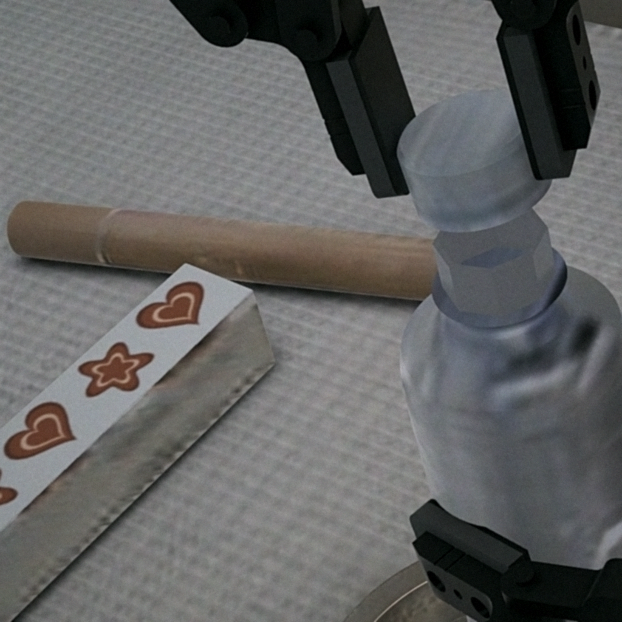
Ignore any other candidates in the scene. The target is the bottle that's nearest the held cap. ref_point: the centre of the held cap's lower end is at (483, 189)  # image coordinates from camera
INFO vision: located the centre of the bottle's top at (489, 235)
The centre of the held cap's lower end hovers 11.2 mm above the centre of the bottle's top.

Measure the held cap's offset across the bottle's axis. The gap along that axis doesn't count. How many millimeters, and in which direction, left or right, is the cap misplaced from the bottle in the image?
0.7 mm, right
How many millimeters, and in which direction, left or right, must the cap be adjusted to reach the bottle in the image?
0.7 mm, left
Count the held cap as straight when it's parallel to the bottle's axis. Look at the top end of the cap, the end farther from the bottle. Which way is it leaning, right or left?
Left
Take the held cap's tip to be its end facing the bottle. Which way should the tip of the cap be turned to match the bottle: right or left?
Left
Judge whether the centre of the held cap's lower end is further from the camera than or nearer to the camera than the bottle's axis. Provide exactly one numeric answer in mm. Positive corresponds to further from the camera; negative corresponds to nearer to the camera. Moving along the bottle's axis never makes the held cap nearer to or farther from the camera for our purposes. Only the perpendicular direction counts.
2.5
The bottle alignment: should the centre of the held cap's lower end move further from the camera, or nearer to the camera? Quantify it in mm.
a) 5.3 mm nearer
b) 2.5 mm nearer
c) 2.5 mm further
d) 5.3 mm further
b
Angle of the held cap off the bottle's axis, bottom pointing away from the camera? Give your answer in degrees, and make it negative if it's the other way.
-5
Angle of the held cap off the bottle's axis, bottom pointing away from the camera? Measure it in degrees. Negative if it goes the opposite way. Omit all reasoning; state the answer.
-5
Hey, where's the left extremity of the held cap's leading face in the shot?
(416, 208)
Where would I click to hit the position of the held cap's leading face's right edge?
(552, 169)
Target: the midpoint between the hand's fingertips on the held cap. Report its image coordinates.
(472, 142)
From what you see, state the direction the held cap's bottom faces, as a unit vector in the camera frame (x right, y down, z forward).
[0.31, 0.77, 0.56]
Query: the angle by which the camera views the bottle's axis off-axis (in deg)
51°
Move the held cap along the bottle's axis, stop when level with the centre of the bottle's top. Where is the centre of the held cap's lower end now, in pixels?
(491, 228)
